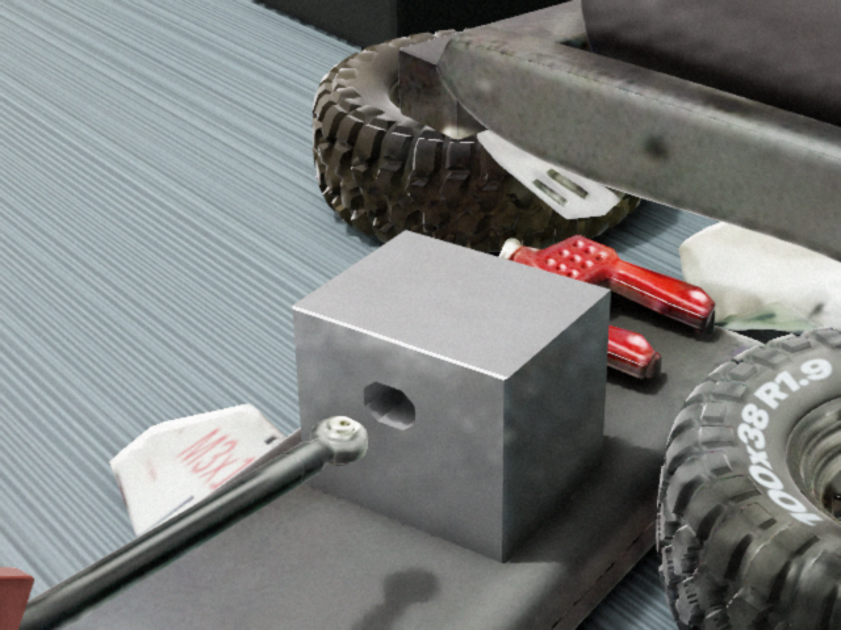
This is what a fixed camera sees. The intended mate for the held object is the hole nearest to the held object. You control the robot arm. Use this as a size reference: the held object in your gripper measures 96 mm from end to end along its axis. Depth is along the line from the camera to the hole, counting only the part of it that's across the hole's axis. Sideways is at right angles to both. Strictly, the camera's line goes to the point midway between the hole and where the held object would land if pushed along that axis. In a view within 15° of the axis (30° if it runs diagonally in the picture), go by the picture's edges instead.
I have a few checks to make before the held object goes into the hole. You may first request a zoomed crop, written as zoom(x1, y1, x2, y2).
zoom(200, 260, 560, 620)
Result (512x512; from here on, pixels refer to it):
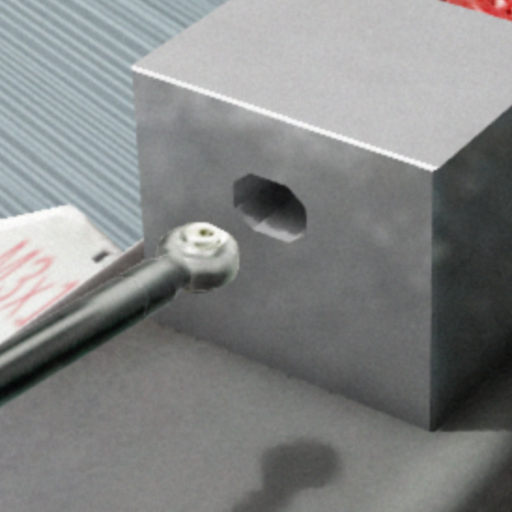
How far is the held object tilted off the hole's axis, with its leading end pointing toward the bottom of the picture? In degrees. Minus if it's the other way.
5
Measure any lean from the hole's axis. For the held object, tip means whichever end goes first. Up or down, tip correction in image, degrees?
Up 5°
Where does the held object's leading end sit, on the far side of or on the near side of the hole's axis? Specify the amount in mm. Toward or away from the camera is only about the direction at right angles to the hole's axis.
7 mm to the near side
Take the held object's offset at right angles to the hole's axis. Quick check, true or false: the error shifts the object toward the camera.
True
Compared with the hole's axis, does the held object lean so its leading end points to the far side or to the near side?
Far side
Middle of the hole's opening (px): (269, 207)
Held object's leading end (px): (222, 243)
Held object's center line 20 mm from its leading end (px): (117, 306)
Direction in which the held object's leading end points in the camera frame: [0.55, -0.30, 0.78]
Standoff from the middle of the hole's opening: 16 mm
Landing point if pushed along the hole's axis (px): (297, 182)
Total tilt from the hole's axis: 8 deg
